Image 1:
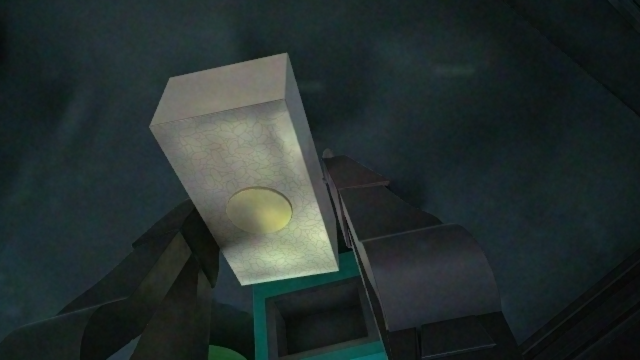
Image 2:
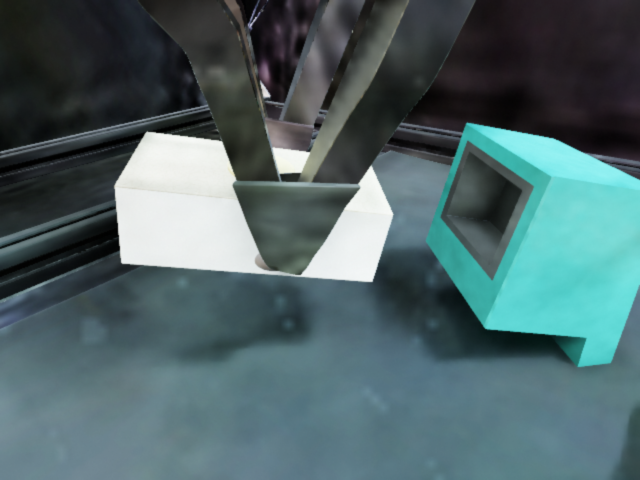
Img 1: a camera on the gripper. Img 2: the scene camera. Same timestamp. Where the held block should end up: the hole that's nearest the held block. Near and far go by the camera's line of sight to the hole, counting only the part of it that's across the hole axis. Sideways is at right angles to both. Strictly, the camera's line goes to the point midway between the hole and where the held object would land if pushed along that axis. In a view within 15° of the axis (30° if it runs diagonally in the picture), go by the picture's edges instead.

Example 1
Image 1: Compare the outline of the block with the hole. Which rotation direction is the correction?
Counterclockwise
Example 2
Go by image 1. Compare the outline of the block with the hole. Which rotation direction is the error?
Clockwise
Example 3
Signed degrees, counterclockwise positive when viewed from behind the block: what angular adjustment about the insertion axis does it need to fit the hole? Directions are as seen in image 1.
+6
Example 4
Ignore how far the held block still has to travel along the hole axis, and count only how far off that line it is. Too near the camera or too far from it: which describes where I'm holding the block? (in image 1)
Too far from it.
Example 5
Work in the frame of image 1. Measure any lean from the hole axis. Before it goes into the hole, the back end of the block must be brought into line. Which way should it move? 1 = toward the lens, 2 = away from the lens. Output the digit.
1
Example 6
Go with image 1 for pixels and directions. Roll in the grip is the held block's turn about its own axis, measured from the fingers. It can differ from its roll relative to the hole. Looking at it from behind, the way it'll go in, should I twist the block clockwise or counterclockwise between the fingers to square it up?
counterclockwise
